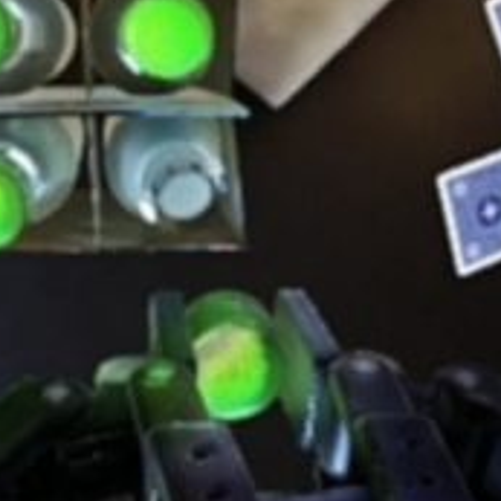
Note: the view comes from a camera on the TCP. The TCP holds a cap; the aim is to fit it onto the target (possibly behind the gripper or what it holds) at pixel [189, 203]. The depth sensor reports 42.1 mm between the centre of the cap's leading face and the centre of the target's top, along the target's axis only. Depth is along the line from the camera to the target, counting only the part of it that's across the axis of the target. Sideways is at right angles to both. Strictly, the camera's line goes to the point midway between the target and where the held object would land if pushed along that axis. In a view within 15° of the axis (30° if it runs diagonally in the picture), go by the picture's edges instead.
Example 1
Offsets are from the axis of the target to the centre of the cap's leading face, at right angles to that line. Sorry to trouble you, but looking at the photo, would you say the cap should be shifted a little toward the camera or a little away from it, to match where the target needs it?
toward
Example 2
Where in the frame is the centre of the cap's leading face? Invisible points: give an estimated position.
[222, 338]
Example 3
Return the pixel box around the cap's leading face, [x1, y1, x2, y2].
[170, 290, 272, 384]
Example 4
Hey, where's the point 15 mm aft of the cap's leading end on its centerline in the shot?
[233, 368]
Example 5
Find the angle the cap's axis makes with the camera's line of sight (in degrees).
29°
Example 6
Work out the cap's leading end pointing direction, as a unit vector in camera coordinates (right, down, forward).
[-0.07, -0.34, 0.94]
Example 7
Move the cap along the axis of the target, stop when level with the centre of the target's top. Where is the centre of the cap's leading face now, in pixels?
[200, 282]
